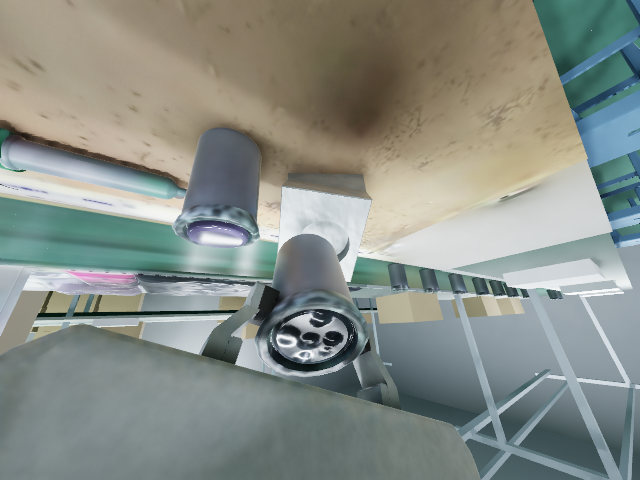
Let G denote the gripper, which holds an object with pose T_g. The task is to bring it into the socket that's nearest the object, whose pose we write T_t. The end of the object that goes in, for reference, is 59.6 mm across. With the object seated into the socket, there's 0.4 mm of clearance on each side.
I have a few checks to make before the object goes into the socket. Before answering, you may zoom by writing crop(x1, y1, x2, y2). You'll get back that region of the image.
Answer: crop(190, 120, 410, 340)
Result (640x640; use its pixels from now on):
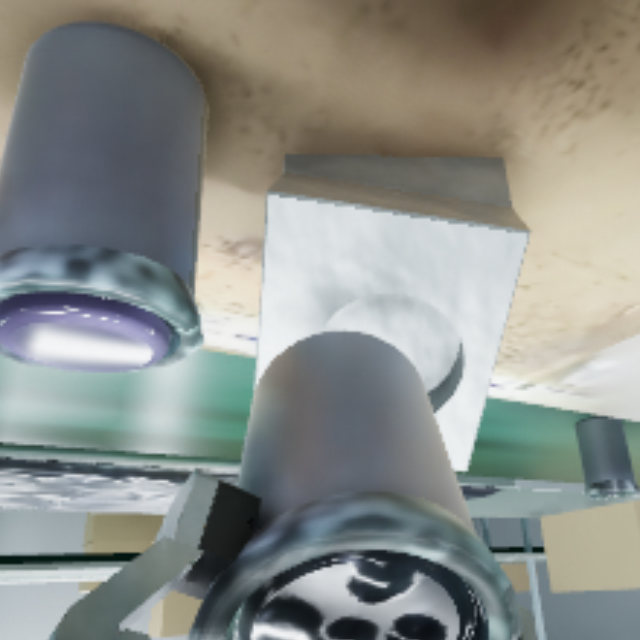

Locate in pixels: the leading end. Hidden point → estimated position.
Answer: (340, 404)

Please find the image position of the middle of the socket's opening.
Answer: (389, 363)

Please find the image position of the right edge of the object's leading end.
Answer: (422, 406)

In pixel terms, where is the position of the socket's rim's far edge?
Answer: (382, 426)

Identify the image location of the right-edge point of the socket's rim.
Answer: (463, 370)

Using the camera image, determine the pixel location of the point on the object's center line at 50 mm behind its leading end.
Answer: (347, 500)

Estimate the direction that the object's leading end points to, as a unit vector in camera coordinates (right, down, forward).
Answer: [-0.10, -0.43, 0.90]

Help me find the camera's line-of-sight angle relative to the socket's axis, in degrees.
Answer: 27.7°

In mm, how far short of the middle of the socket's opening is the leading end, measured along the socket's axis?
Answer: Hard to tell from this far: roughly 23 to 48 mm. A closer look would help.

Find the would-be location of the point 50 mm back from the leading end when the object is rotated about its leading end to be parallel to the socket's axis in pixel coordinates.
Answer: (325, 502)

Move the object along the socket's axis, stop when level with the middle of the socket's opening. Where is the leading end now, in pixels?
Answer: (347, 358)

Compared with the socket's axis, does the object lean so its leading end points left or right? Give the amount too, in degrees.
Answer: Left, 7.0°

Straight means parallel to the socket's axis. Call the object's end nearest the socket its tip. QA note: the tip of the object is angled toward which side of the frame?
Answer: Left

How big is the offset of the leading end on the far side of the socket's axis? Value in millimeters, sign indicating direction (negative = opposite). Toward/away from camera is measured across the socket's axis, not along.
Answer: -0.8
